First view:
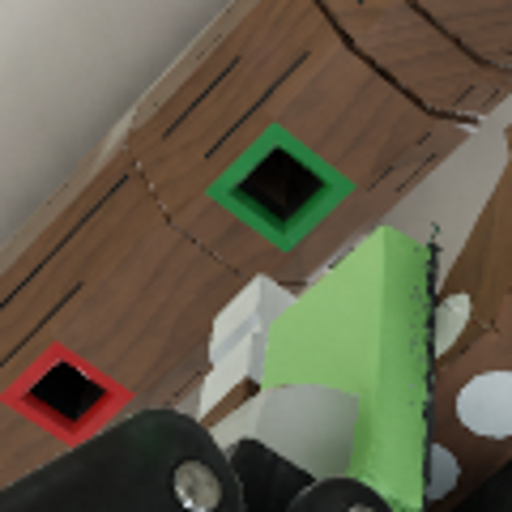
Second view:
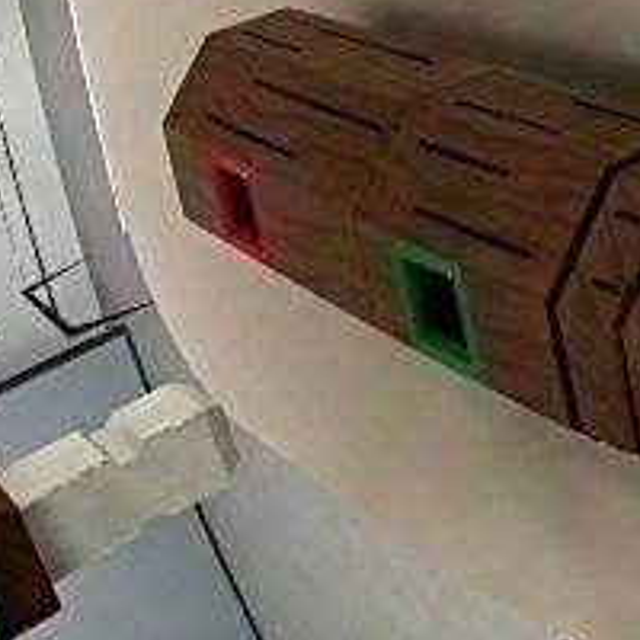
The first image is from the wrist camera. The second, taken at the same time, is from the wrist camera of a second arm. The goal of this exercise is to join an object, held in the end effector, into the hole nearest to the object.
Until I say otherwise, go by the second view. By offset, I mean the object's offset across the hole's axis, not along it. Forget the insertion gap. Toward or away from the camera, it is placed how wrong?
Too much toward the camera

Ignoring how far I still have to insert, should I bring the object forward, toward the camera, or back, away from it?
I should bring it back.

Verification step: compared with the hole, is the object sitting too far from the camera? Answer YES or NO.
NO
